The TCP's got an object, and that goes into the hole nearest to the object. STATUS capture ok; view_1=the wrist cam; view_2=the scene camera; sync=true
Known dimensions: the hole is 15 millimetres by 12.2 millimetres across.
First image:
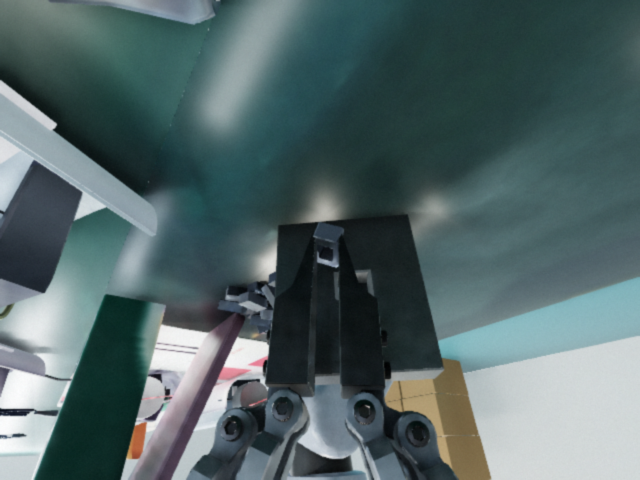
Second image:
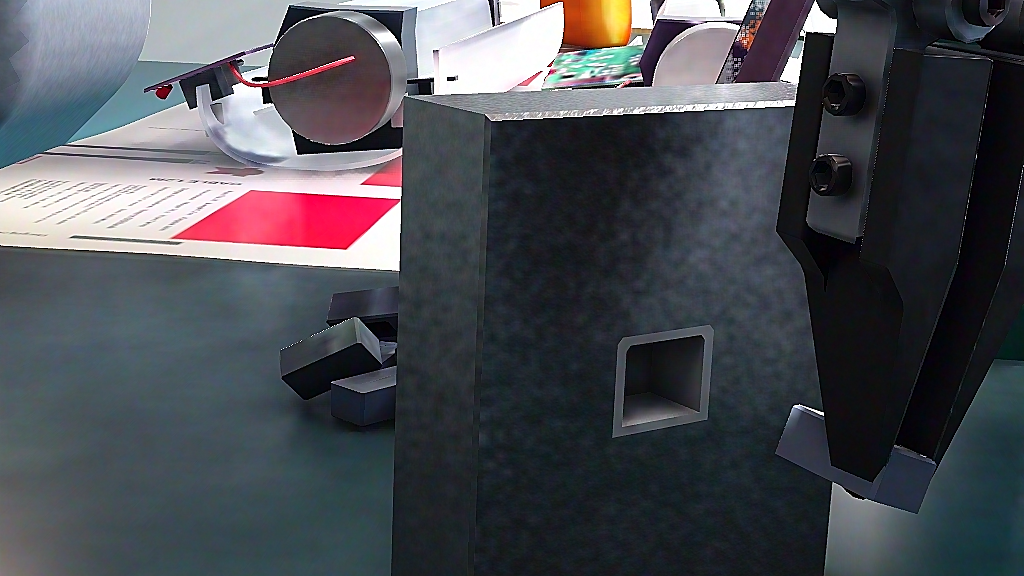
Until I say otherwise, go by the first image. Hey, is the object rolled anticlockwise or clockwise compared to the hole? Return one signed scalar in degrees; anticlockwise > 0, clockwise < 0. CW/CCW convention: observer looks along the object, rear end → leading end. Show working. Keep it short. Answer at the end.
Across its leading end, its midline runs from [317, 255] to [340, 261]
Matched to the hole, that would run from [317, 258] to [340, 257]
So it's rolled about 21° clockwise
=> -21
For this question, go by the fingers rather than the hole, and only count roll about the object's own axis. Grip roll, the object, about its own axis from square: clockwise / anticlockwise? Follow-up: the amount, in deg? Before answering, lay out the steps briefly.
Across its leading end, its midline runs from [317, 255] to [340, 261]
Square in the fingers, that would run from [317, 258] to [340, 258]
So it's rolled about 18° clockwise
=> Clockwise, 18°
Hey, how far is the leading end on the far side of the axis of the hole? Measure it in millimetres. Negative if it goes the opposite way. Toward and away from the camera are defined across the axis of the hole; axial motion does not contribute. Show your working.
The first image: leading end at [328, 258], hole at [353, 284]
The second image: leading end at [806, 434], hole at [664, 380]
Let g be the gap along the axis, d the offset away from the first image's camera, and s the offset to the right in the first image
s ≈ -10.2 mm
In the first image it looks 11.6 mm out along the axis: 0.43 g + 0.9 d + 0.07 s = 11.6
In the second image it looks 21.6 mm out along the axis: 0.69 g + 0.3 d - 0.66 s = 21.6
Solving: g = 19.7 mm, d = 4.3 mm
=> 4.3
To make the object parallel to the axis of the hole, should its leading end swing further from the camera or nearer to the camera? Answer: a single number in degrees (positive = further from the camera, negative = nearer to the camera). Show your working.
If it were straight, the object would be seen about 30° from end-on
It's seen about 32° from end-on
Its rear end leans 32 - 30 = 2° further from the camera, so its leading end points nearer to the camera
=> 2
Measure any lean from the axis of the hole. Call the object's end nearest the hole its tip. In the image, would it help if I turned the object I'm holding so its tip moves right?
Yes
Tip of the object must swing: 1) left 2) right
2
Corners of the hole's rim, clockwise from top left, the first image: [337, 274], [367, 272], [370, 295], [338, 297]
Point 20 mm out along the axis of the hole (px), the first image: [352, 264]
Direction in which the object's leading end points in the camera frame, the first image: [0.04, 0.57, 0.82]
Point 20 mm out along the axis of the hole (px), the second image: [757, 417]
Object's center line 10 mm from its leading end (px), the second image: [855, 457]
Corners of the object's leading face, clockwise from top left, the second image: [791, 401], [840, 417], [821, 466], [772, 452]
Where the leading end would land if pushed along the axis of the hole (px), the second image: [713, 398]
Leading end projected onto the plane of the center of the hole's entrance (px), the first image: [331, 278]
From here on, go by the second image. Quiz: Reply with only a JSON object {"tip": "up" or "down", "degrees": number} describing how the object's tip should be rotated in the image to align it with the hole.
{"tip": "down", "degrees": 3}
